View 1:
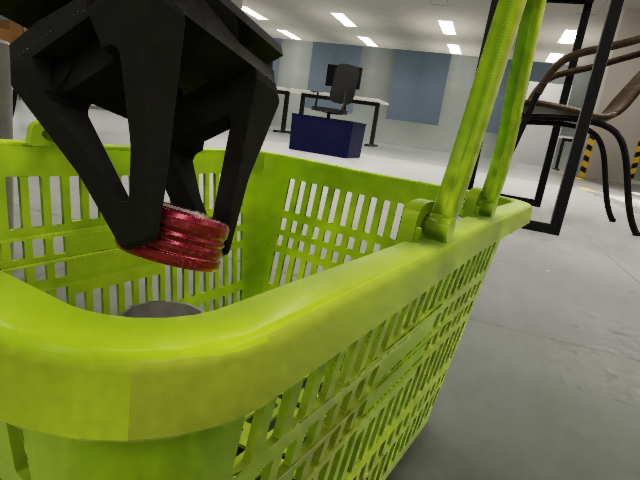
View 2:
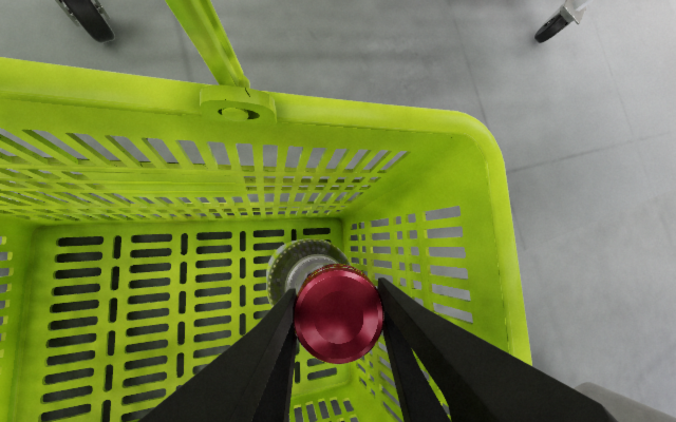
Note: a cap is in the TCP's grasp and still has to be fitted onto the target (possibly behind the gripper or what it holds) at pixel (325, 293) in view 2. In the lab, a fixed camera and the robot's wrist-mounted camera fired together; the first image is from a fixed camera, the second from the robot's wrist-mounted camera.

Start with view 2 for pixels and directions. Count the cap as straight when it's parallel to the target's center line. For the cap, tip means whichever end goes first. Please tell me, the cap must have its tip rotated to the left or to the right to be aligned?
To the left.
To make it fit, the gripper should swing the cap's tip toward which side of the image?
Left
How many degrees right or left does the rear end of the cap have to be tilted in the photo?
15° right.
